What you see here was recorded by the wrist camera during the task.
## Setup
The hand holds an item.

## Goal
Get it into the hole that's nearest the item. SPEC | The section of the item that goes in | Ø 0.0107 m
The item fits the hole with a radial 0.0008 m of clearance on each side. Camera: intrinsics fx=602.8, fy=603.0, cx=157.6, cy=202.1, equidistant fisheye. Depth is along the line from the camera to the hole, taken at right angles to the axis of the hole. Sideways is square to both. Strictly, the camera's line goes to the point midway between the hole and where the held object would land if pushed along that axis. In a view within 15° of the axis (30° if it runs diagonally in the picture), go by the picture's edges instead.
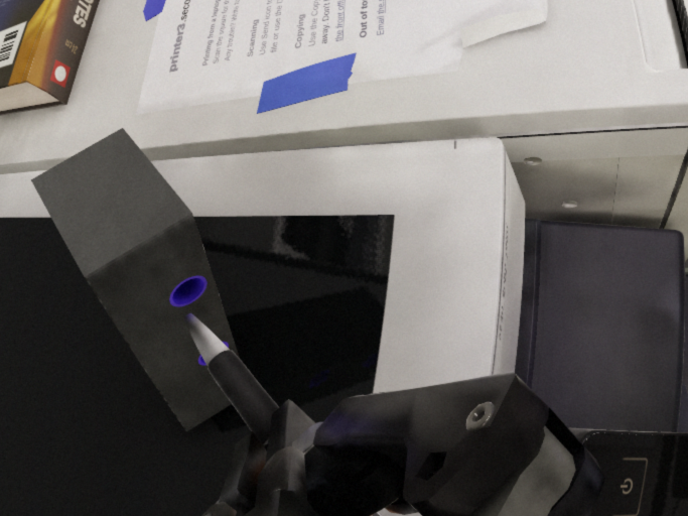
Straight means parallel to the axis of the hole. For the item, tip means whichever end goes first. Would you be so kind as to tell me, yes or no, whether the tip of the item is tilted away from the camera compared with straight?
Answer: No
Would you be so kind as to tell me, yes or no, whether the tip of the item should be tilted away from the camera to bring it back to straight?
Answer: Yes
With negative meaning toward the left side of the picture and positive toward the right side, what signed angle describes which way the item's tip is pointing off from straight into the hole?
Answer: -2°
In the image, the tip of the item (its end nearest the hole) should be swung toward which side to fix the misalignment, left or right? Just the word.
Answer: right
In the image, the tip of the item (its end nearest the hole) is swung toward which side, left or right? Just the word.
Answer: left
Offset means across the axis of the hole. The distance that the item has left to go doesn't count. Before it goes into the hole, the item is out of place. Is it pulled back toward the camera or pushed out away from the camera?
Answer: Pushed out
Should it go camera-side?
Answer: Yes.
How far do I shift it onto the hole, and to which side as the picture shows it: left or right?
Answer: 5 mm to the right
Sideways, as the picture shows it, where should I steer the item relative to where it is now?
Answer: Further right
